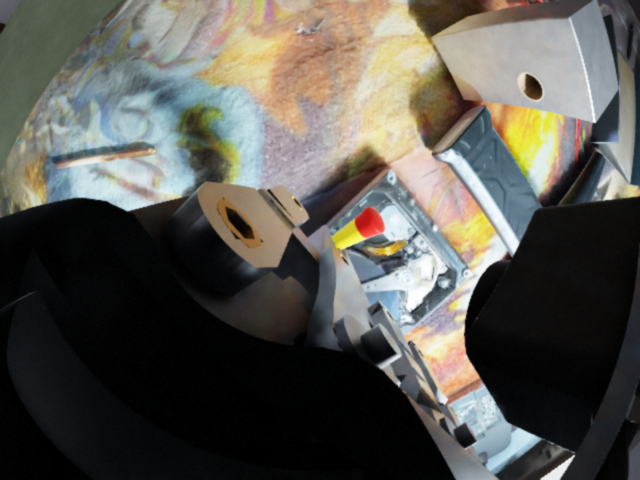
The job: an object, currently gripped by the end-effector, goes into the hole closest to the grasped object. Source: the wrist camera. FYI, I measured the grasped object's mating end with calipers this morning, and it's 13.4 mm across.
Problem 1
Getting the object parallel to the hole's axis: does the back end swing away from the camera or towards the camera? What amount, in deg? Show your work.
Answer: If it were straight, the object would be seen about 85° from end-on
It's seen about 112° from end-on
Its back end leans 112 - 85 = 27° away from the camera, so its leading end points towards the camera
Answer: Towards, 27 deg
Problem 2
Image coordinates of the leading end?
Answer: x=378, y=218
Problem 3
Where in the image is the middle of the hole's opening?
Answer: x=530, y=87
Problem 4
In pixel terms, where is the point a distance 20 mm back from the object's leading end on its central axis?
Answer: x=344, y=238
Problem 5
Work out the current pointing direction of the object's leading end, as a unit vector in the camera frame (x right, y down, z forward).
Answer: [0.69, -0.44, -0.57]
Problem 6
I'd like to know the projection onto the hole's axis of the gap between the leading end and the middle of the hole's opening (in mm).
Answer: 116.3 mm
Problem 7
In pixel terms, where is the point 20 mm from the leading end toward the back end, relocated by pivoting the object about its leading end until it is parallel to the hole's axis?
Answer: x=342, y=246
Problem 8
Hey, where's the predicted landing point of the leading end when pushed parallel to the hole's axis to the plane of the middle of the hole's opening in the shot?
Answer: x=530, y=87
